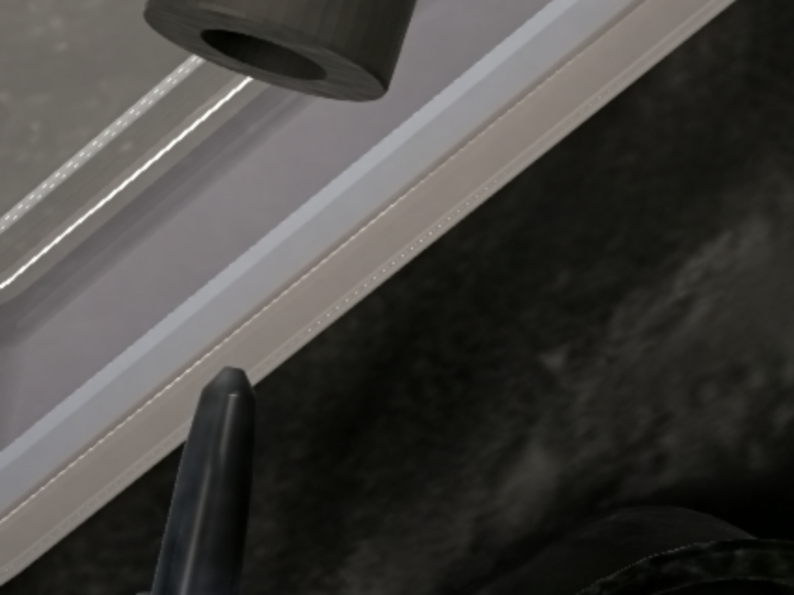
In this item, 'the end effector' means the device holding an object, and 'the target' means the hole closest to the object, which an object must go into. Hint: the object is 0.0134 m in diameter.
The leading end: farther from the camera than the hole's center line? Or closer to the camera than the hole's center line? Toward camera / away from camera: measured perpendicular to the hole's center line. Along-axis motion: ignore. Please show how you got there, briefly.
Leading end at (233, 367), hole at (263, 55)
Gap along the axis ≈ 32.8 mm
Pushed straight in, it lands at (334, 62)
Its miss has a component of 16.0 px closer to the camera
Scale that way ≈ 2.09 px/mm
Offset = 16.0 / 2.09 = 7.7 mm
=> Closer

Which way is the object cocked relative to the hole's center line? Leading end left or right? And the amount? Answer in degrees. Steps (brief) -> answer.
Leading end at (233, 367)
10 mm back along its center line: (216, 469)
If it were straight, that would be at (201, 465)
The difference has a component of 15.8 px right
At about 10.18 px/mm, that's 15.8 / 10.18 = 1.6 mm
Its rear end leans asin(1.6 / 10) = 9° that way, so its leading end points left
=> Left, 9°

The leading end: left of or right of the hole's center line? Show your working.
Leading end at (233, 367), hole at (263, 55)
Gap along the axis ≈ 32.8 mm
Pushed straight in, it lands at (334, 62)
Its miss has a component of 69.5 px right
Scale that way ≈ 9.5 px/mm
Offset = 69.5 / 9.5 = 7.3 mm
=> Right
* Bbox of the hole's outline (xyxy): [199, 29, 327, 80]
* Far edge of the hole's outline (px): (260, 69)
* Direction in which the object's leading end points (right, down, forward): [0.16, -0.97, 0.20]
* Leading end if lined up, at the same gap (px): (164, 347)
